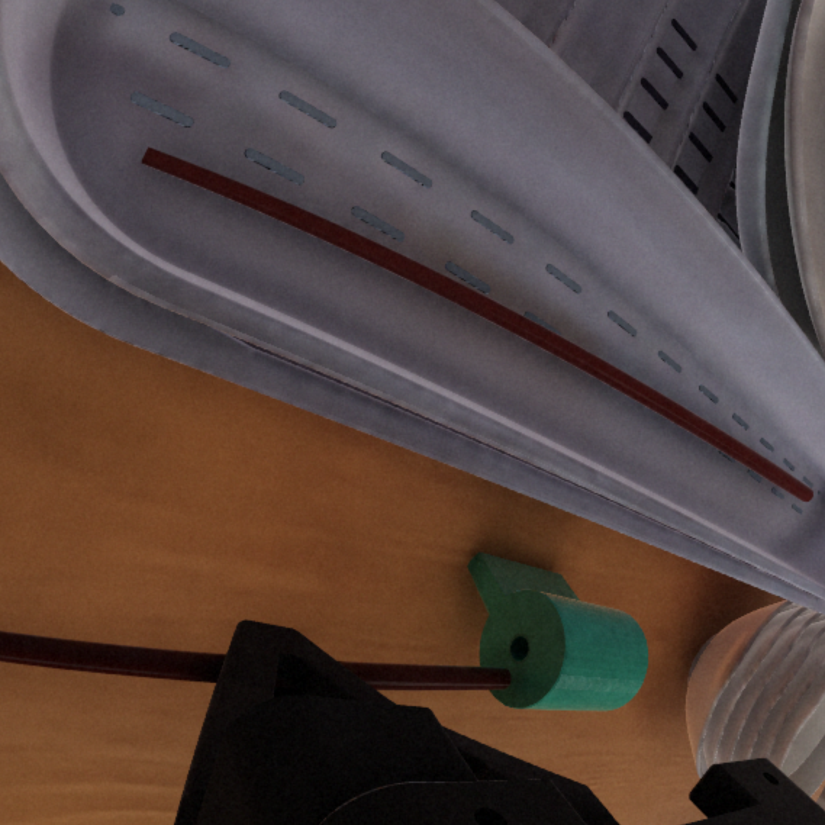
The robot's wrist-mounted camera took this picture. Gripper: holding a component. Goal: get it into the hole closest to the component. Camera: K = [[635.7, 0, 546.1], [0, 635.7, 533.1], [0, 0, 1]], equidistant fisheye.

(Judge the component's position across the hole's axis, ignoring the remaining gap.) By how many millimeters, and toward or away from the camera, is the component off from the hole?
1.2 mm away from the camera.

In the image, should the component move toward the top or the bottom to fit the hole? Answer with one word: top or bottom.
top

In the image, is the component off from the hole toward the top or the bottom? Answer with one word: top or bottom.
bottom

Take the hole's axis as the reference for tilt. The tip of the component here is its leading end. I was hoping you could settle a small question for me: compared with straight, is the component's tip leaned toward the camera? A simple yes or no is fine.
No

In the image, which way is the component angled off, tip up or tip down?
Tip up

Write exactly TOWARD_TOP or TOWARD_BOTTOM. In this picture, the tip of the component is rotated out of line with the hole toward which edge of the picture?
TOWARD_TOP
